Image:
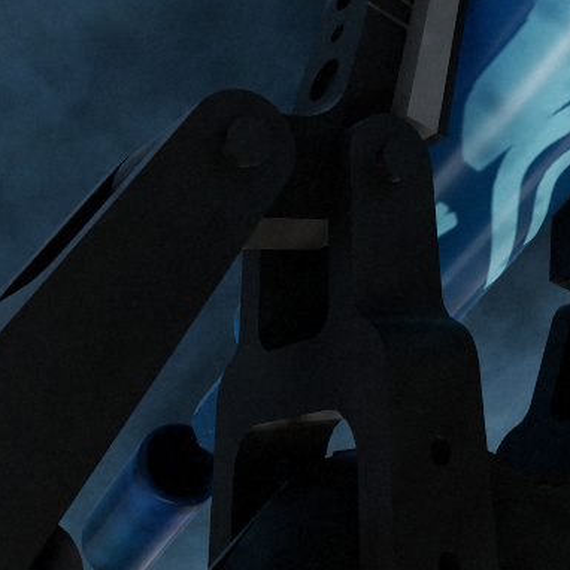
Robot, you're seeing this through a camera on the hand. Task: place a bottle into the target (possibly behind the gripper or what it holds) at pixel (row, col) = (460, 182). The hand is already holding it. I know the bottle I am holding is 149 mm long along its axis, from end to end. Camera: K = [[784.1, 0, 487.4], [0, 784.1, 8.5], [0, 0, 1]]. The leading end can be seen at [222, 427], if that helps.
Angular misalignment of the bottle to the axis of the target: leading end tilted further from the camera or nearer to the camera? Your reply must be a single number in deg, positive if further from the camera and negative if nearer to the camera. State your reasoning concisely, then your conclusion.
Leading end at [222, 427]
50 mm back along its center line: [370, 248]
If it were straight, that would be at [366, 246]
The difference has a component of 0.8 px further from the camera
At about 2.89 px/mm, that's 0.8 / 2.89 = 0.3 mm
Its rear end leans asin(0.3 / 50) = 0° that way
Final answer: 0
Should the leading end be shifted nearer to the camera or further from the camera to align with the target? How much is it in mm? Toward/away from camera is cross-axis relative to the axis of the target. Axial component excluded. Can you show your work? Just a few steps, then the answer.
Leading end at [222, 427], target at [182, 460]
Gap along the axis ≈ 14.0 mm
Pushed straight in, it lands at [185, 474]
Its miss has a component of 8.3 px nearer to the camera
Scale that way ≈ 4.41 px/mm
Offset = 8.3 / 4.41 = 1.9 mm
Final answer: Further, 1.9 mm
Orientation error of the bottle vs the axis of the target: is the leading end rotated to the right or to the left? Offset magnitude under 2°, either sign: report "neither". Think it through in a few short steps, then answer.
Leading end at [222, 427]
50 mm back along its center line: [370, 248]
If it were straight, that would be at [366, 246]
The difference has a component of 4.1 px to the right
At about 5.46 px/mm, that's 4.1 / 5.46 = 0.8 mm
Its rear end leans asin(0.8 / 50) = 1° that way, so its leading end points to the left
Final answer: neither
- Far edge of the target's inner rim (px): [202, 435]
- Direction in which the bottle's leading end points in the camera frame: [-0.61, 0.77, 0.20]
